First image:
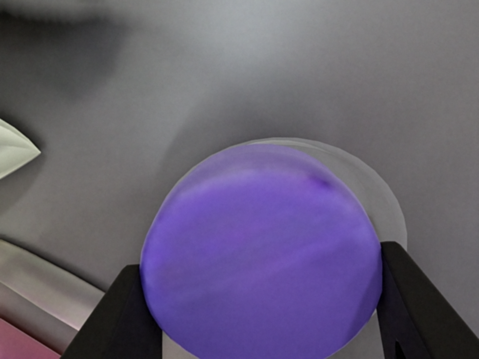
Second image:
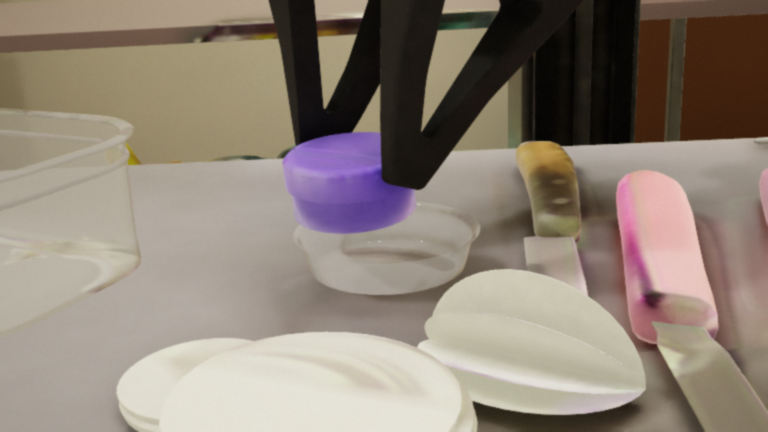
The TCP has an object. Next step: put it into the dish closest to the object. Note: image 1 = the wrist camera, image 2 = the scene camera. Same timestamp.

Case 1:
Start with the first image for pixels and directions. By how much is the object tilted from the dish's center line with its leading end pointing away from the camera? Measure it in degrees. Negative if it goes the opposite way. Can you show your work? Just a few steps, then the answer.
Leading end at x=260, y=231
10 mm back along its center line: x=260, y=257
If it were straight, that would be at x=262, y=260
The difference has a component of 3.4 px nearer to the camera
At about 4.59 px/mm, that's 3.4 / 4.59 = 0.7 mm
Its tail end leans asin(0.7 / 10) = 4° that way, so its leading end points further from the camera
=> 4
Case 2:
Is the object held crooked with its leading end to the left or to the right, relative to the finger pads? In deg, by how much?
0°
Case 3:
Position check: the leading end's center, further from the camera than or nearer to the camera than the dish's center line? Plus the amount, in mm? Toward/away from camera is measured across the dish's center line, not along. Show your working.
The first image: leading end at x=260, y=231, dish at x=278, y=256
The second image: leading end at x=355, y=209, dish at x=386, y=230
Let g be the gap along the axis, d the offset away from the first image's camera, and s the offset to the right in the first image
s ≈ -3.3 mm
In the first image it looks -5.3 mm out along the axis: 0.57 g + 0.82 d + 0.02 s = -5.3
In the second image it looks 6.9 mm out along the axis: 0.94 g + 0.2 d + 0.26 s = 6.9
Solving: g = 11.3 mm, d = -14.2 mm
=> nearer, 14.2 mm
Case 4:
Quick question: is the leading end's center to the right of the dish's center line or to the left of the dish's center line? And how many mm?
left, 3.3 mm
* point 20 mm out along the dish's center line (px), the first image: x=285, y=315
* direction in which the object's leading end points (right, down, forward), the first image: [0.05, -0.36, 0.93]
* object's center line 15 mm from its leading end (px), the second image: x=350, y=162
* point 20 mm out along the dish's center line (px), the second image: x=383, y=170
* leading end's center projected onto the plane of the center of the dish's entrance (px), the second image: x=357, y=243
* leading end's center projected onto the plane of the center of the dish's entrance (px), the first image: x=259, y=205
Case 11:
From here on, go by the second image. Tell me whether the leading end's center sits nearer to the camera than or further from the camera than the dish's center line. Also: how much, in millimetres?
nearer, 11.0 mm
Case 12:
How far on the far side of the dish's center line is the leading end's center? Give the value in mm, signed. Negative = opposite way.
-11.0
